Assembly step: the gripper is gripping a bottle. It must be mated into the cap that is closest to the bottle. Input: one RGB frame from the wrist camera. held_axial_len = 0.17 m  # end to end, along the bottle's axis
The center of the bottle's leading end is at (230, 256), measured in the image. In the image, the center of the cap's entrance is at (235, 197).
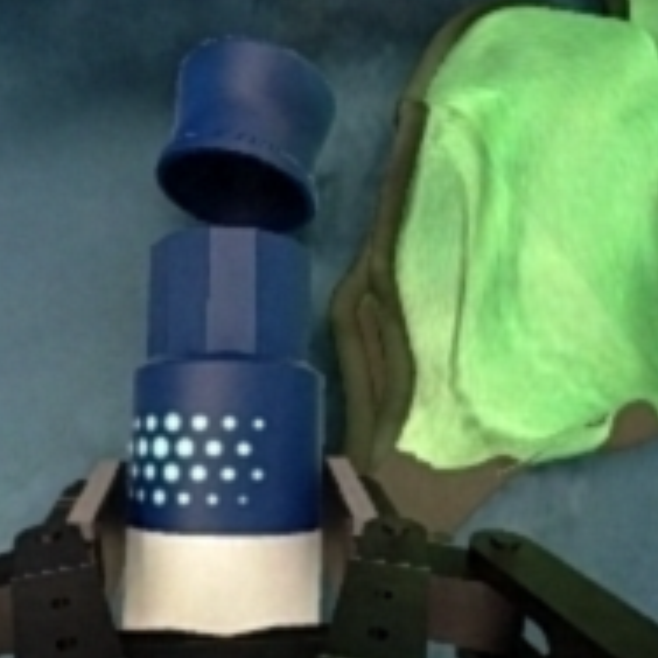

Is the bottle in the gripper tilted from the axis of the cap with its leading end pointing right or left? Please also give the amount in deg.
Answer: 11° left

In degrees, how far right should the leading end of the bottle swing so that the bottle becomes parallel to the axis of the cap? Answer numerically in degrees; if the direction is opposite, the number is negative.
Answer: 11
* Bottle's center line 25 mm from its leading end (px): (228, 352)
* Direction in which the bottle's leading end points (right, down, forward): [0.02, -1.00, 0.04]

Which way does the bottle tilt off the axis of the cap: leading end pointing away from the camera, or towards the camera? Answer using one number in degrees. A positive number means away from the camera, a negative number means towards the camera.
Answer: -2

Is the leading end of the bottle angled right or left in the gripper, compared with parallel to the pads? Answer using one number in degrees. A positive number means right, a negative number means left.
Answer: 2
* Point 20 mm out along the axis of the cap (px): (221, 262)
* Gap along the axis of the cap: 25 mm

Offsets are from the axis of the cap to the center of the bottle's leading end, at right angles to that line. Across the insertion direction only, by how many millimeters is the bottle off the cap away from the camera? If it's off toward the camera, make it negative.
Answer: -18 mm
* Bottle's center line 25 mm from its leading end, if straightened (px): (209, 349)
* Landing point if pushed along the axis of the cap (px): (250, 168)
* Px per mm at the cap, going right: 3.5
